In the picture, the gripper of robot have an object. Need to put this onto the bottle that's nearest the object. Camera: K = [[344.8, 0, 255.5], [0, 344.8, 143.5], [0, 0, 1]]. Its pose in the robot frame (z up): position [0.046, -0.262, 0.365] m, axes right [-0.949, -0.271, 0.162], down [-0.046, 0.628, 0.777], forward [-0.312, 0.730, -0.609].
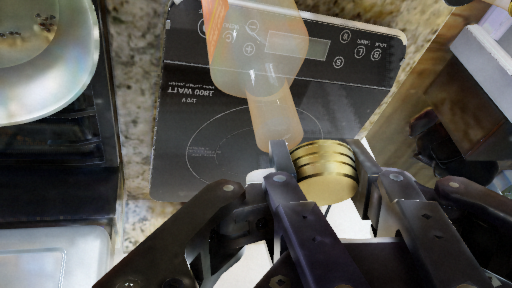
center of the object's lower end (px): [318, 158]
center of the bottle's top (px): [280, 138]
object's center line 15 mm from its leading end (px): [322, 188]
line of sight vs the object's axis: 59 degrees
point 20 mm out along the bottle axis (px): [288, 170]
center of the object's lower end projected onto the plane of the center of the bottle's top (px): [305, 120]

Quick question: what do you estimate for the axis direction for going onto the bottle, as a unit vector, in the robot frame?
[0.00, 0.00, -1.00]

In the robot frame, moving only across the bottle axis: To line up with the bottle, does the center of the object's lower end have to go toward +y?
yes

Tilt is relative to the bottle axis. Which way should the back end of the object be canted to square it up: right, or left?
It should be canted right.

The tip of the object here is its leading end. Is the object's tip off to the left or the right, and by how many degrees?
The right, 8°

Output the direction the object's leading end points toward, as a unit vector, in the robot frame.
[-0.11, -0.10, -0.99]

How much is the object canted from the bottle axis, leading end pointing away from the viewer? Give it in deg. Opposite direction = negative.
-1

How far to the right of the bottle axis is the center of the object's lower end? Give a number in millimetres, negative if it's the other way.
15

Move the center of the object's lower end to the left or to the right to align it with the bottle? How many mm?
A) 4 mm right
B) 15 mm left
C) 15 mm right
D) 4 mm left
B

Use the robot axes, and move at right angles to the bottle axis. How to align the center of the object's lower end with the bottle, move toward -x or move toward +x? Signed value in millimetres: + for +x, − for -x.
9

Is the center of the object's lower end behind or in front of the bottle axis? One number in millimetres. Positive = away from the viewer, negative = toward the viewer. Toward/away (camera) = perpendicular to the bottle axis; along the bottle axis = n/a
-8

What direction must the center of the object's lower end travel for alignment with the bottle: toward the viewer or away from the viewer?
away
